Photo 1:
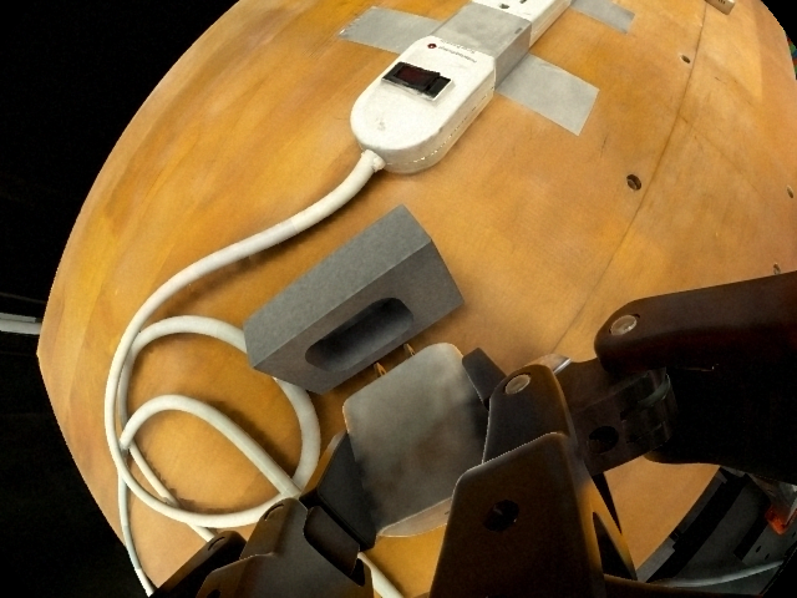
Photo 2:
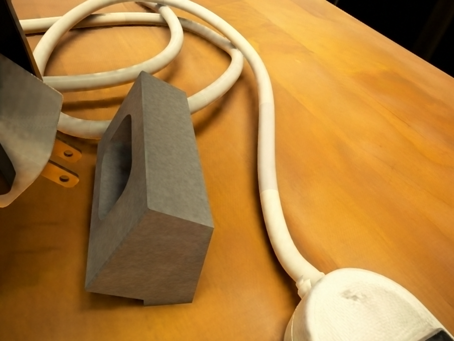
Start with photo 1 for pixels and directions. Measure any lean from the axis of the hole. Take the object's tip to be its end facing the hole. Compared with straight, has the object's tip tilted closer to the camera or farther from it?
Farther from the camera.

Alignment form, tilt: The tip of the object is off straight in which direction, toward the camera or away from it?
The tip is off straight by 14° away from the camera.

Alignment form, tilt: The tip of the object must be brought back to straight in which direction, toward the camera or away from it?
The tip must be brought back 14° toward the camera.

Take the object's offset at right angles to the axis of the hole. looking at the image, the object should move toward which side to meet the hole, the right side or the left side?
the left side

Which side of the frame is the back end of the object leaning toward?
Left
